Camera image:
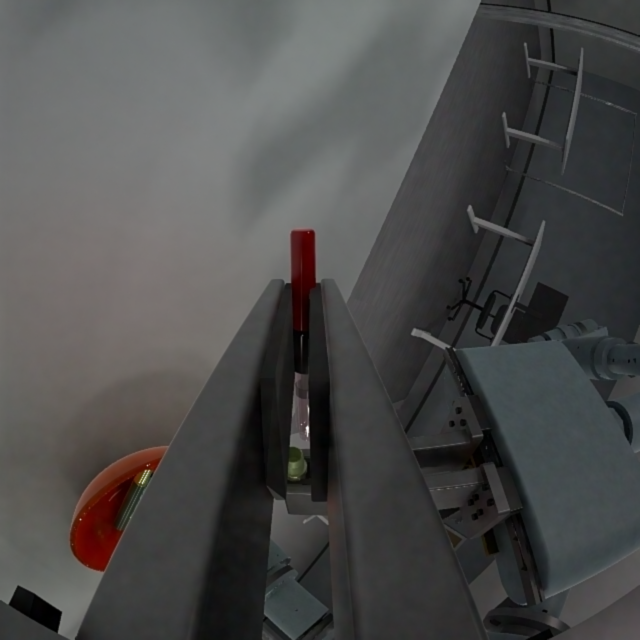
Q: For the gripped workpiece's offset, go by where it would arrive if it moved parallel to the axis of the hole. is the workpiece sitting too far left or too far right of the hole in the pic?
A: too far right
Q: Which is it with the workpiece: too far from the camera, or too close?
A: Too close to the camera, 1.9 mm.
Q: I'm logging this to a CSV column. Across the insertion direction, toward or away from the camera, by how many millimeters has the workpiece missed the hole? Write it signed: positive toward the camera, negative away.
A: 1.9
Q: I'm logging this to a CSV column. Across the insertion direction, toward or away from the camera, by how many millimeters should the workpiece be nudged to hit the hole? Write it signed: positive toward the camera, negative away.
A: -1.9
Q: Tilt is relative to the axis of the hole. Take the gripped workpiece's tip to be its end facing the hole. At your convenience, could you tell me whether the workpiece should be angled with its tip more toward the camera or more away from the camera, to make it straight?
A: Away
